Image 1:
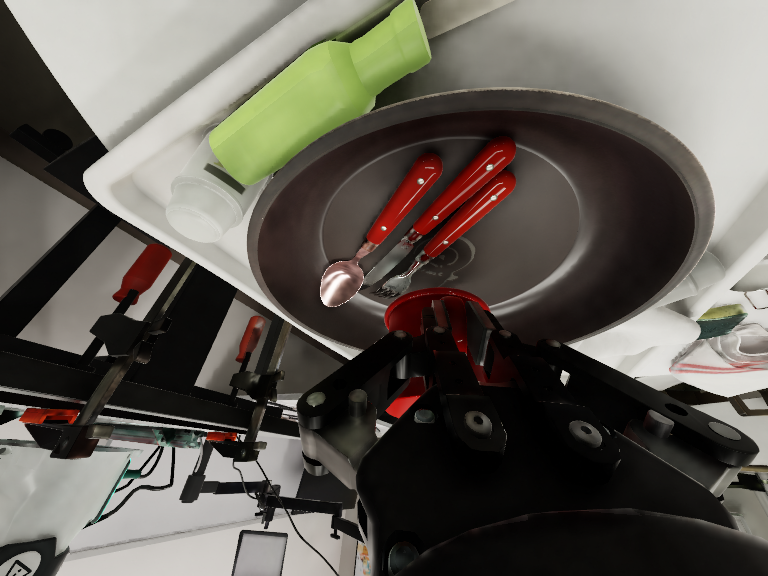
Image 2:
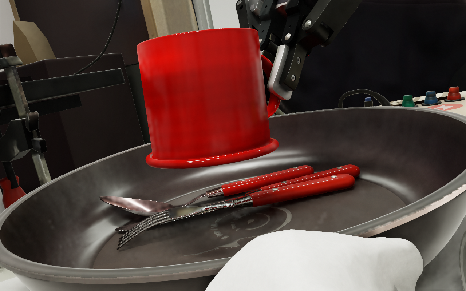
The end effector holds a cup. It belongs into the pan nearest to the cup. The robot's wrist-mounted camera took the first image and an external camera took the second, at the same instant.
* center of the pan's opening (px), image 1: (441, 304)
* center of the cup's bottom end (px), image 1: (435, 317)
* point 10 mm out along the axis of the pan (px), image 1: (441, 315)
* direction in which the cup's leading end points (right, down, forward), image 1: [0.08, -0.78, 0.61]
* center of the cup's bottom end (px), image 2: (213, 155)
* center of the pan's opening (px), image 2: (232, 156)
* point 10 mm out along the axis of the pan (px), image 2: (229, 143)
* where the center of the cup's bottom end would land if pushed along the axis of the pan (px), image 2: (215, 162)
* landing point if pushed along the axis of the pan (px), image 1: (435, 312)

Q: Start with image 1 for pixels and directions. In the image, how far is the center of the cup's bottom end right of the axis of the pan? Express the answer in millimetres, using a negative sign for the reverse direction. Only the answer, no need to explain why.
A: -5.0

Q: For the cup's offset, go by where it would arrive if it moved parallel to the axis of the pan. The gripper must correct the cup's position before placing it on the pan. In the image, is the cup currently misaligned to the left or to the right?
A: To the left

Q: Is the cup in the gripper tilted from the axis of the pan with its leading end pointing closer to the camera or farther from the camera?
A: farther

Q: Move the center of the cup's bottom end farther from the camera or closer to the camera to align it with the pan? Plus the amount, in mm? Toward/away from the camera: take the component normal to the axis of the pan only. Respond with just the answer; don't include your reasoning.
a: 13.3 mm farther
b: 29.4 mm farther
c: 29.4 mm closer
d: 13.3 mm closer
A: d

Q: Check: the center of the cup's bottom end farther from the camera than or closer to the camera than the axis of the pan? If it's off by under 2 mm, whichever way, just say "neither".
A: farther

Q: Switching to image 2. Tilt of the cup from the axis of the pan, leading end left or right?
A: left

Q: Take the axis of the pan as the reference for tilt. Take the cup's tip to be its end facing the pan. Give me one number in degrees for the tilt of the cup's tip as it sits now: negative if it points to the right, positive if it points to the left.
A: +4°
